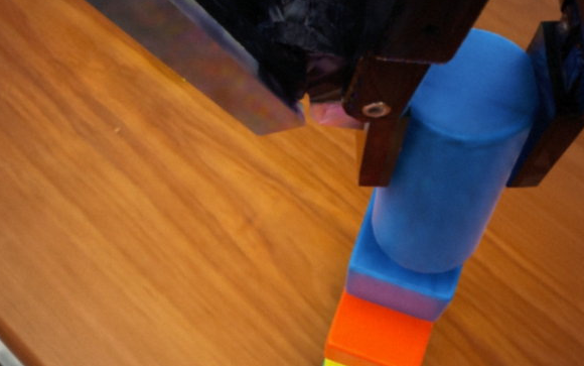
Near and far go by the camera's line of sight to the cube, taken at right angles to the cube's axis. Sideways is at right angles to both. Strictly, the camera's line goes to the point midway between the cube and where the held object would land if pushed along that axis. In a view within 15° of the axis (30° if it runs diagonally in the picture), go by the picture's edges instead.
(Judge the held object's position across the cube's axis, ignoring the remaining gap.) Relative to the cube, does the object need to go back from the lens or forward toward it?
Forward toward the lens, 3.2 mm.

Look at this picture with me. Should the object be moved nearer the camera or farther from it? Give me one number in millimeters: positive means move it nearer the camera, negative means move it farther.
+3.2 mm

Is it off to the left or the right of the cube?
right

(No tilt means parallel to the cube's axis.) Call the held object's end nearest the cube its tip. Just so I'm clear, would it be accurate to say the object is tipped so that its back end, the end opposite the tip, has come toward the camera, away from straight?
No
